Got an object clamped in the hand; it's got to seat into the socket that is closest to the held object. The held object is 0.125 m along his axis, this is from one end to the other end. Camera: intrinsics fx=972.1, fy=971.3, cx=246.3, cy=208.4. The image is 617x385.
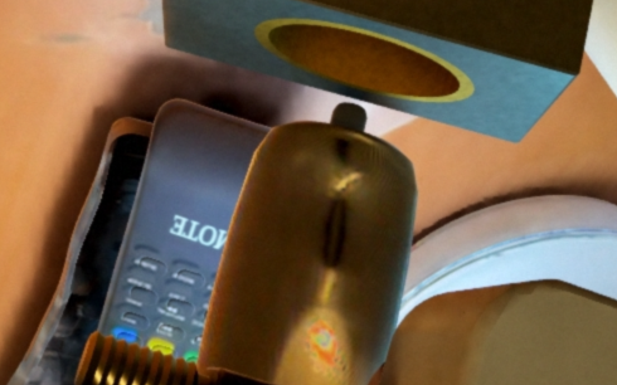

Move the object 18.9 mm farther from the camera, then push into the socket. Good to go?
Not yet. That move goes the wrong way. Shift the object 18.9 mm closer to the camera. Then slide it straight in.
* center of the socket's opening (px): (363, 61)
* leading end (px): (351, 109)
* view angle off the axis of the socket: 62.4°
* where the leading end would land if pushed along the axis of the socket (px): (353, 102)
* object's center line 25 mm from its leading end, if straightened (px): (322, 217)
